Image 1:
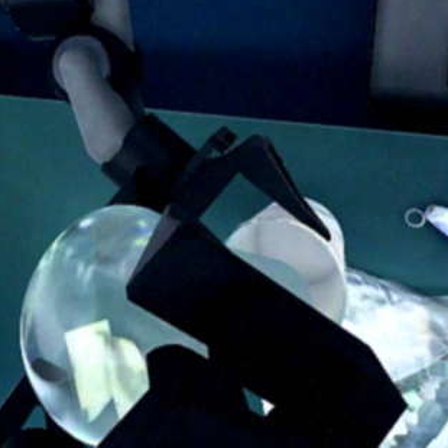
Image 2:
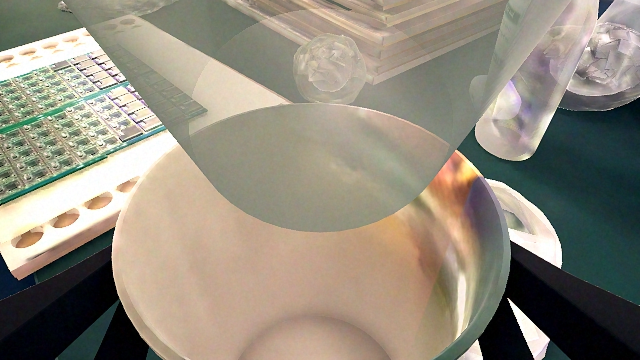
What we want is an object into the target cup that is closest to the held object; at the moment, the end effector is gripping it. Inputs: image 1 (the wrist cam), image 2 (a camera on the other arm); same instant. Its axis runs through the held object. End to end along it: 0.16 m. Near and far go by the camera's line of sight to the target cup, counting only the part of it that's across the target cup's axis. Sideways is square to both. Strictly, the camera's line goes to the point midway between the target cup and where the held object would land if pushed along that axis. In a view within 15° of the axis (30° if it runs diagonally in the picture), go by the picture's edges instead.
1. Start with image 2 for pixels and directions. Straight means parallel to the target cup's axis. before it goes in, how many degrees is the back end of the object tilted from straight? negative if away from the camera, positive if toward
+23.2°

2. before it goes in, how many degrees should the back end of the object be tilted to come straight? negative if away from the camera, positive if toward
-23.2°

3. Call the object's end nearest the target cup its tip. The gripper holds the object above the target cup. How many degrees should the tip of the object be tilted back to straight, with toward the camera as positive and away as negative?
+23.2°

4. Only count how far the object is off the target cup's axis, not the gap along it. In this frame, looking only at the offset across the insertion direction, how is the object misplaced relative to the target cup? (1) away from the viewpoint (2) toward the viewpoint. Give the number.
1

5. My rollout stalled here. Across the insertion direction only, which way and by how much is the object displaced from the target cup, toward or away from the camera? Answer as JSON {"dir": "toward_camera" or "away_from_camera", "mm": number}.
{"dir": "away_from_camera", "mm": 3.2}

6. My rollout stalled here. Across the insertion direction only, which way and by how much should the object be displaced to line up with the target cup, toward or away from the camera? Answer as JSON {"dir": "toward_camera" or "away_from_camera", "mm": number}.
{"dir": "toward_camera", "mm": 3.2}

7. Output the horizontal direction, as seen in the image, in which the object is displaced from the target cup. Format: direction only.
right

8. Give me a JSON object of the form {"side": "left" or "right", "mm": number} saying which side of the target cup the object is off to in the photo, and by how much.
{"side": "right", "mm": 1.8}

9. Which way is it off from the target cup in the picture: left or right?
Right
